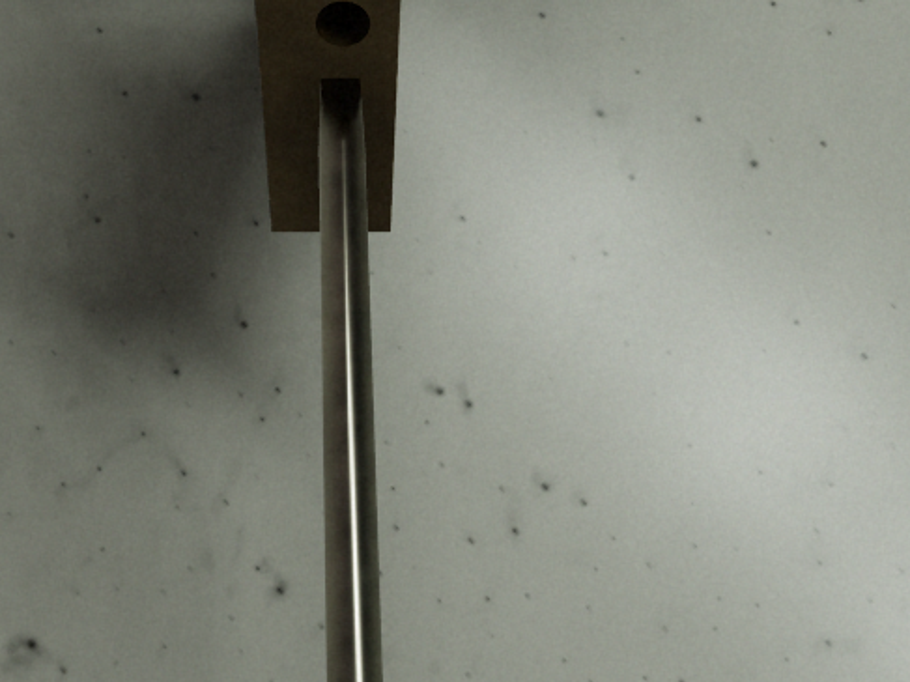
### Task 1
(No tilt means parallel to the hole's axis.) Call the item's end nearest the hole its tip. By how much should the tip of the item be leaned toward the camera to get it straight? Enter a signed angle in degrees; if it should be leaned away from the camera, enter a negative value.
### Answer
-8°
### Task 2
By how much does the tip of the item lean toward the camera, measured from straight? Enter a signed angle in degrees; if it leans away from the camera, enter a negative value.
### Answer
8°
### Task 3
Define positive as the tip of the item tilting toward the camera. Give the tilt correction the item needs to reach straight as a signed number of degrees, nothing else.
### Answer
-8
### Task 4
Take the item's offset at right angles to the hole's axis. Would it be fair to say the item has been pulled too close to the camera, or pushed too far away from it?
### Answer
pushed
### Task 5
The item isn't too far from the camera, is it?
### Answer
Yes, it is.
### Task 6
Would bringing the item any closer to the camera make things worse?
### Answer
No
